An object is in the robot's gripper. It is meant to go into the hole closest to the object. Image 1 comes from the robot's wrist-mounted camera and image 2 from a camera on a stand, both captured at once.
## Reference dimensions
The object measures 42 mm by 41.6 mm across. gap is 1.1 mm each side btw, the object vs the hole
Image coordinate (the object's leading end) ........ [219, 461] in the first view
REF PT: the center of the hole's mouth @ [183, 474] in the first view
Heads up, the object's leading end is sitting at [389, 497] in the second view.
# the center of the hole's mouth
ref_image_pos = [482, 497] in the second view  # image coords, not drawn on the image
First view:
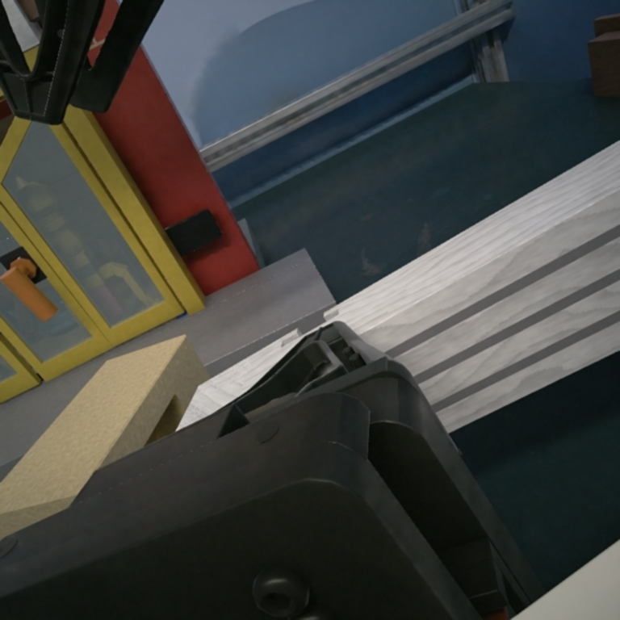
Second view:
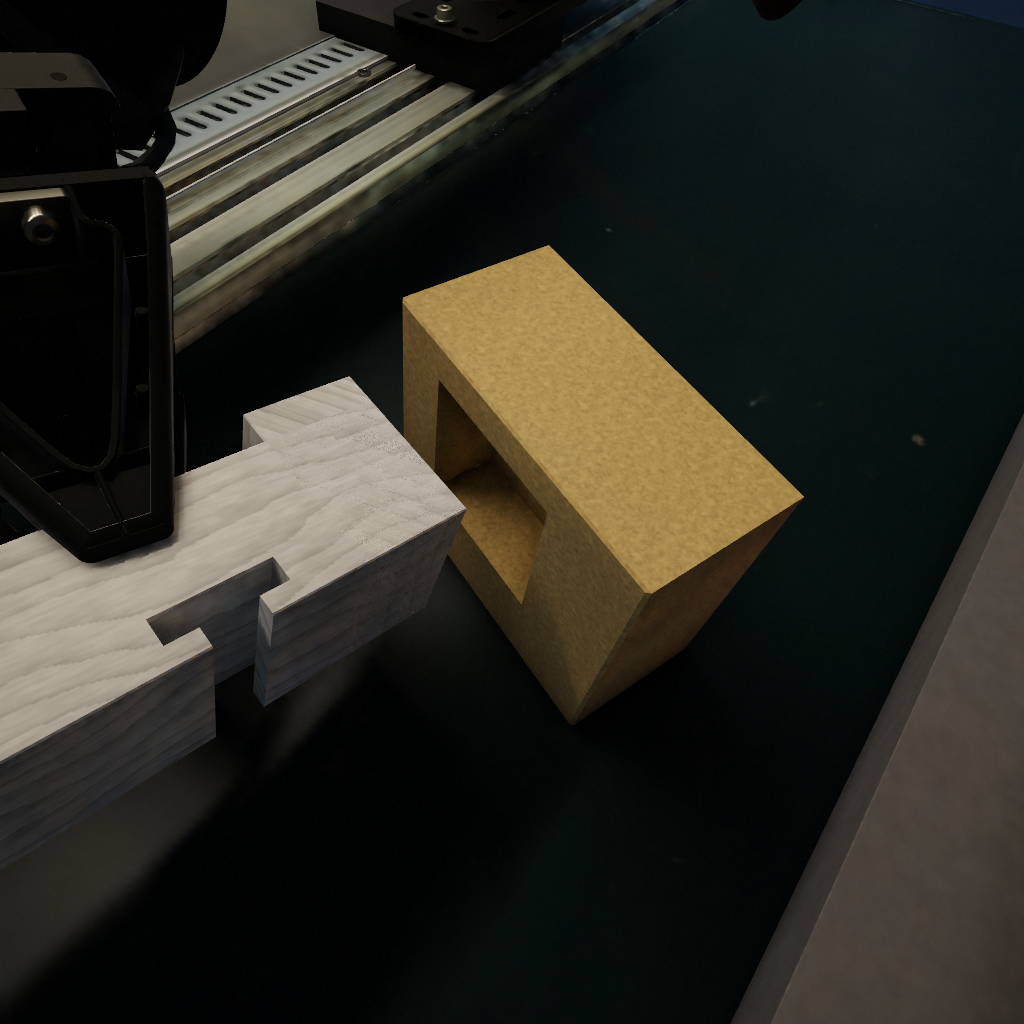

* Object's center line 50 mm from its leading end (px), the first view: [343, 395]
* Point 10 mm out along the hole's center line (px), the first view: [206, 468]
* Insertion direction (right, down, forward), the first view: [-0.91, 0.30, 0.28]
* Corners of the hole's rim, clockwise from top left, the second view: [438, 379], [547, 513], [521, 604], [433, 486]
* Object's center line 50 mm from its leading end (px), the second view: [184, 599]
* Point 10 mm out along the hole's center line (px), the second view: [448, 515]
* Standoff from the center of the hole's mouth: 22.0 mm
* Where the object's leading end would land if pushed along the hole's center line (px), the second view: [468, 460]
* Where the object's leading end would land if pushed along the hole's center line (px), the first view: [166, 474]
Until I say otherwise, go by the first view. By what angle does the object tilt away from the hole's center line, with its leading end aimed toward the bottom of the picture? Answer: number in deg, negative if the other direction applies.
12
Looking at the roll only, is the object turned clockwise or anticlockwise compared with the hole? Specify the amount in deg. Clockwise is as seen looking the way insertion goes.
Clockwise, 4°
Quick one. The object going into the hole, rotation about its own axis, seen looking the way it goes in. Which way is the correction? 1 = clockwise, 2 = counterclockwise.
2
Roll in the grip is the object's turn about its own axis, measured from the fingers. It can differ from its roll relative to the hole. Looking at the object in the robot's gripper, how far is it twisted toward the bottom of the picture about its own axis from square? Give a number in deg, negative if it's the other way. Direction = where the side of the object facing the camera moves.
-1
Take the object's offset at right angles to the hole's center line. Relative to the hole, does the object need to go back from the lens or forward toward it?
Back from the lens, 10.2 mm.
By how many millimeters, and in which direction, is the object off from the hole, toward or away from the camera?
10.2 mm toward the camera
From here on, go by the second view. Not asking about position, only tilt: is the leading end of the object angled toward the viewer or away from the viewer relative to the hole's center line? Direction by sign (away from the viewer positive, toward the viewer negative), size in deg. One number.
12
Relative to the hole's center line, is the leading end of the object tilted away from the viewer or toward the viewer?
Away
